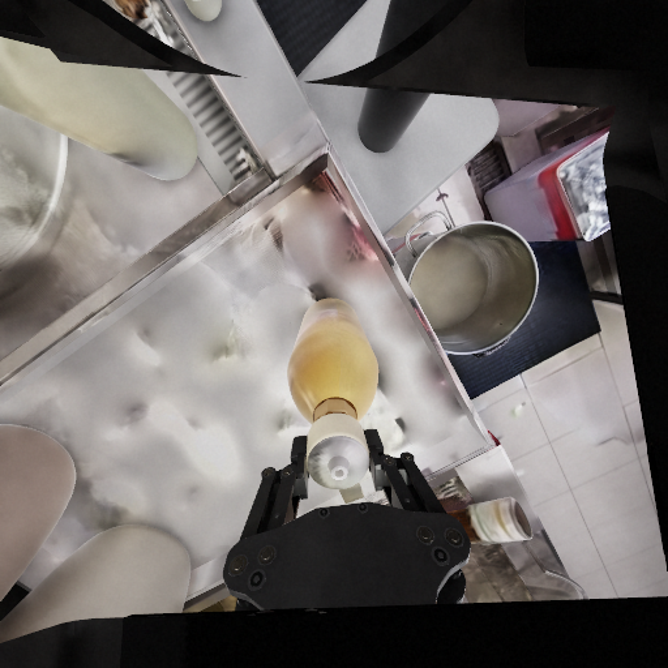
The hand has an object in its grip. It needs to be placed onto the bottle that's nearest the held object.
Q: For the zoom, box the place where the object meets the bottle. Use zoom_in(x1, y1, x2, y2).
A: zoom_in(260, 360, 400, 500)
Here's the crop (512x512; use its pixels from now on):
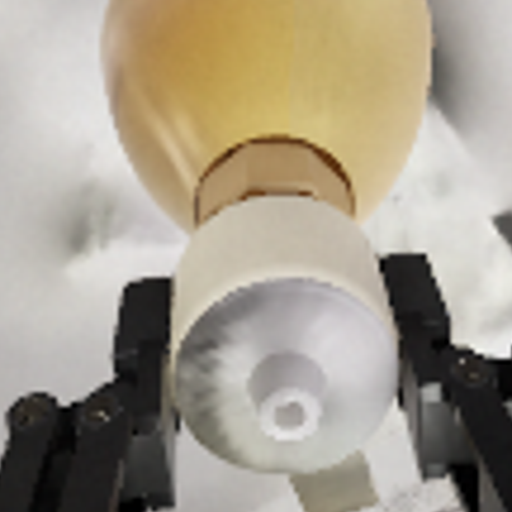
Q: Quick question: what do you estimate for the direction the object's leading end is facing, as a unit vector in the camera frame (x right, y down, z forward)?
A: [-0.04, -0.21, 0.98]
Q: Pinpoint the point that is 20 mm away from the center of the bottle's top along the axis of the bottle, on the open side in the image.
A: [281, 325]
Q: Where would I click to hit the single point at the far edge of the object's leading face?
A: [284, 377]
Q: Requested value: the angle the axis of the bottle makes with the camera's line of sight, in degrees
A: 37 degrees
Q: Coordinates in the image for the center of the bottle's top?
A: [275, 249]
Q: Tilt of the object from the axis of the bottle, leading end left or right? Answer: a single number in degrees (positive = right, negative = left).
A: 0
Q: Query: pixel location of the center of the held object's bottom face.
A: [278, 286]
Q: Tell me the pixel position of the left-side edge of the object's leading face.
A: [174, 294]
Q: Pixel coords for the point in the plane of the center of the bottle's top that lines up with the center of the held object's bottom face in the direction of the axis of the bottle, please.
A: [274, 241]
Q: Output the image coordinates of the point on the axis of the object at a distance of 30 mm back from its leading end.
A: [288, 409]
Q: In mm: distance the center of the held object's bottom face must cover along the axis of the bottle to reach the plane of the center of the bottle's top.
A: 12.5 mm
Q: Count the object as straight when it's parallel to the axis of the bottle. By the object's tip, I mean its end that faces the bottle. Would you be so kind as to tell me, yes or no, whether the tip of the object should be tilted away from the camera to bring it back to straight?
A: No
